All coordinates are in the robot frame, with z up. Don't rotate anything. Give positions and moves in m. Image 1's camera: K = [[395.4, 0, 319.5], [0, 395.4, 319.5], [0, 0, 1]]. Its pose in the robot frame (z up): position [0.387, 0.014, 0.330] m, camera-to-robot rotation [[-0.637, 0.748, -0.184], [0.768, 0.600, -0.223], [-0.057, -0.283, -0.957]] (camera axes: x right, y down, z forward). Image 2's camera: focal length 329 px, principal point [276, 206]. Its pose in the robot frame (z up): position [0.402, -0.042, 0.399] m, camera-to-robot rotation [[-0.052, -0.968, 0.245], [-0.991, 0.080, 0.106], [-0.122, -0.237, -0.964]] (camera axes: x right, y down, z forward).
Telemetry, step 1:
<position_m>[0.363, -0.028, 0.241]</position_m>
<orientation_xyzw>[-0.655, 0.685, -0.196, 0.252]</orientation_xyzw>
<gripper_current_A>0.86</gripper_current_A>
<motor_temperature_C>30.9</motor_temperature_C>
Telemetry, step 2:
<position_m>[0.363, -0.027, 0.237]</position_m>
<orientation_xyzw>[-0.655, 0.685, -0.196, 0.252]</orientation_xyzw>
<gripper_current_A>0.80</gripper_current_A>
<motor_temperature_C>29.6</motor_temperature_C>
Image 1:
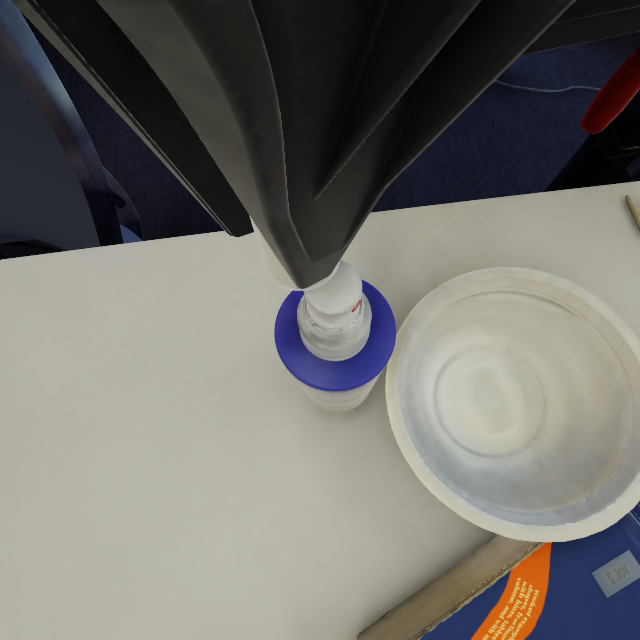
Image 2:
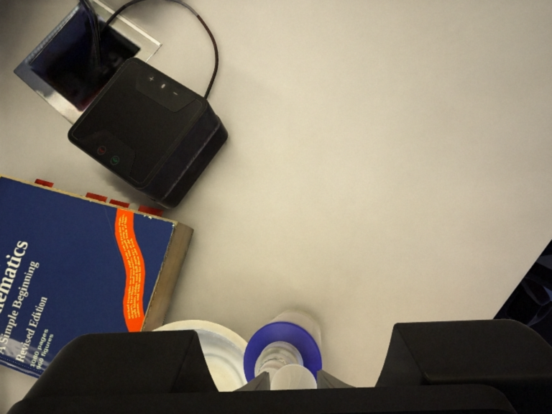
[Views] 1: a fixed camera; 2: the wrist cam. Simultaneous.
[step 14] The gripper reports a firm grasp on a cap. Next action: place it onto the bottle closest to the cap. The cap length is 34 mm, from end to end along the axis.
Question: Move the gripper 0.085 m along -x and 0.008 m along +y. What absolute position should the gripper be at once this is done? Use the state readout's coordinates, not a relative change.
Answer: [0.278, -0.019, 0.237]
